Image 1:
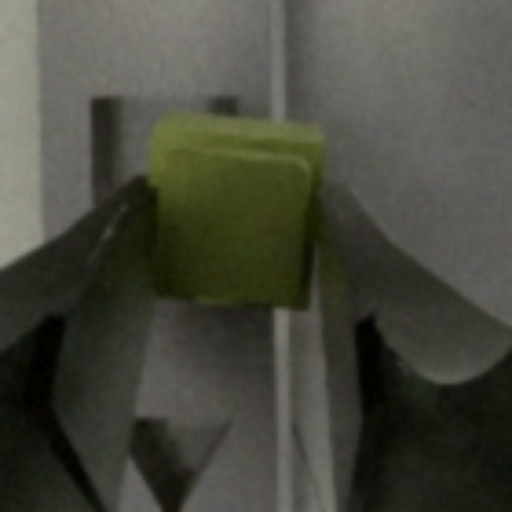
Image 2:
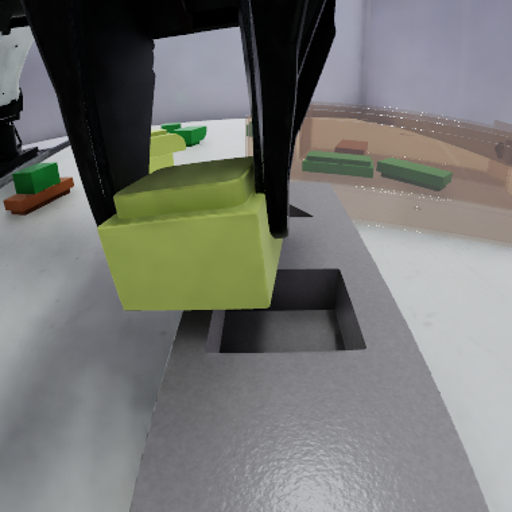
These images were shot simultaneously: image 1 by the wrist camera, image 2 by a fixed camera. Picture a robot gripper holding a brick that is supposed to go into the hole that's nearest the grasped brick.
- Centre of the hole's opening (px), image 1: (164, 170)
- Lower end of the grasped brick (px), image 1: (236, 193)
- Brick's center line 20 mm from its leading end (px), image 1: (231, 222)
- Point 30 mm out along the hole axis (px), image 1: (122, 202)
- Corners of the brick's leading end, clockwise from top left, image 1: (167, 110), (320, 125), (304, 274), (153, 260)
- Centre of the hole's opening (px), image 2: (283, 304)
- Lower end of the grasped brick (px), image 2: (210, 272)
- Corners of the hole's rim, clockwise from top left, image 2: (221, 269), (339, 268), (367, 349), (204, 352)
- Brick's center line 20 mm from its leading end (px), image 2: (194, 190)
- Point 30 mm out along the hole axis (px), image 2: (285, 179)
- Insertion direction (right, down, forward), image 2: [-0.01, 0.86, 0.50]
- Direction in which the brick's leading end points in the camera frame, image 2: [0.09, 0.88, 0.46]
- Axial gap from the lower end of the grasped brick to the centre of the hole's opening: 7 mm
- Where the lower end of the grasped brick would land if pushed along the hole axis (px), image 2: (213, 296)
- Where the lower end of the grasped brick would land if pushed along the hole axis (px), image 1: (241, 185)
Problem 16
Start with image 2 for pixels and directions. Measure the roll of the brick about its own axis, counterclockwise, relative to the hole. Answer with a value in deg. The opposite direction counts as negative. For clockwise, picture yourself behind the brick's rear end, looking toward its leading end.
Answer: -6.7
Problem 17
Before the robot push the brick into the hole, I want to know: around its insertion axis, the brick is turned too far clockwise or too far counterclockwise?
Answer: Too far clockwise
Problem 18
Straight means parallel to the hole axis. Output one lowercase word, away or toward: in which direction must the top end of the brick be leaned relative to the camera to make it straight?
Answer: toward
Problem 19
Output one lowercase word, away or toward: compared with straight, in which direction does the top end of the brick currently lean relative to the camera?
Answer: away
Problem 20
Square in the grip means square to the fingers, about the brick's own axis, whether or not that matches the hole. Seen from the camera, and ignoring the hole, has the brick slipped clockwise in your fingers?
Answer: Yes
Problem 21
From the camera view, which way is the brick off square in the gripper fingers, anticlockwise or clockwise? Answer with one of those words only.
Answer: clockwise
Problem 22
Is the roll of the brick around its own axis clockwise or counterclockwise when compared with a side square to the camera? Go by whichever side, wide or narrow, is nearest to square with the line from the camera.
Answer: Clockwise
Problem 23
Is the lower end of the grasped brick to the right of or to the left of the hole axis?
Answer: Left
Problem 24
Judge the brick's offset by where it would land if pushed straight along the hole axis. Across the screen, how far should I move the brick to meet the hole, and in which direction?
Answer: 17 mm to the right
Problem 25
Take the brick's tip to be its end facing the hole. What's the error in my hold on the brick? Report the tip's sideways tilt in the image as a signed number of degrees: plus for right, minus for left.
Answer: 5.8°
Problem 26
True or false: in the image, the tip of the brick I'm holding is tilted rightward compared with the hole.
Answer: True
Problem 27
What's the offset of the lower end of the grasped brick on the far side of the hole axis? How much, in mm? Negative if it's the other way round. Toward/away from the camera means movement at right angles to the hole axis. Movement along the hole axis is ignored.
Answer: 5
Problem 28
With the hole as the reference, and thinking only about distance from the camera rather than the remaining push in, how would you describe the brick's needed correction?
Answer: Closer to the camera
